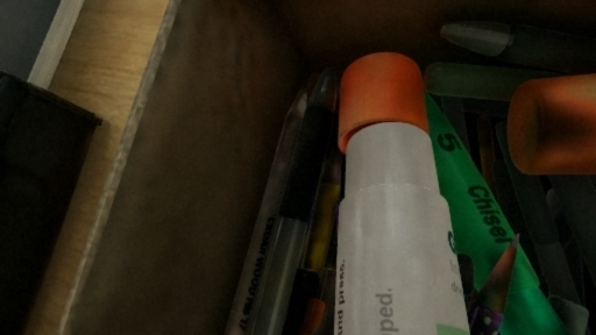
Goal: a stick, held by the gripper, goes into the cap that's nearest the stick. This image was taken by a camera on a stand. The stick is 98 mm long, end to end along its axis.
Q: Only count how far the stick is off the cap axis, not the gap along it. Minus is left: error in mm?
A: 1.5 mm

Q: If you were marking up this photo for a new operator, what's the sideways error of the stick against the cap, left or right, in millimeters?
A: Right, 1.5 mm

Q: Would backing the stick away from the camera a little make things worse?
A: No

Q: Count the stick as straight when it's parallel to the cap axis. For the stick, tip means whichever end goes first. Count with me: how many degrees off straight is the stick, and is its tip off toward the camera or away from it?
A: 7 degrees, away from the camera.

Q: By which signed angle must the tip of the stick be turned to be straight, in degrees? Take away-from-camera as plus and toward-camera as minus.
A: -7°
